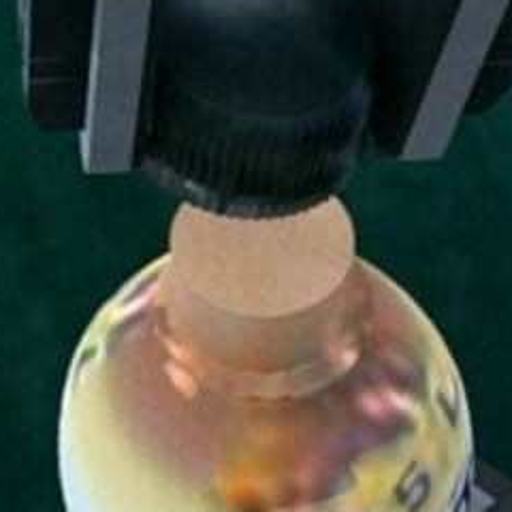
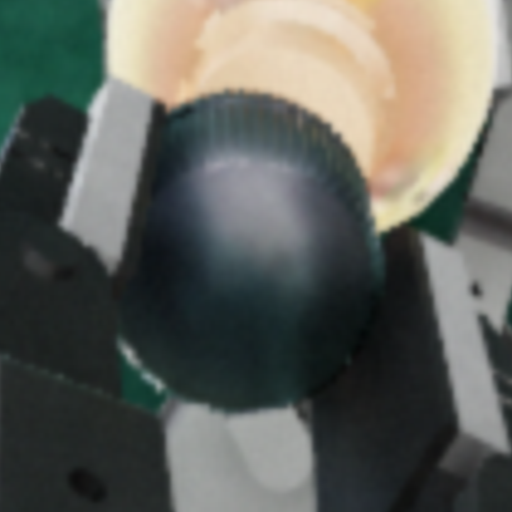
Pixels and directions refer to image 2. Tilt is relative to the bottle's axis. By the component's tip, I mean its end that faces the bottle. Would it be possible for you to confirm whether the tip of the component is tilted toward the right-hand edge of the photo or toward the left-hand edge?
It is tilted toward the left-hand edge.

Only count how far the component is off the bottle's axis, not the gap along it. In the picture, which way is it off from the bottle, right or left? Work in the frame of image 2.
left

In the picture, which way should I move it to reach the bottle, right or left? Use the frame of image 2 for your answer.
right

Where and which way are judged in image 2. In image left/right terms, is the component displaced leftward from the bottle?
Yes
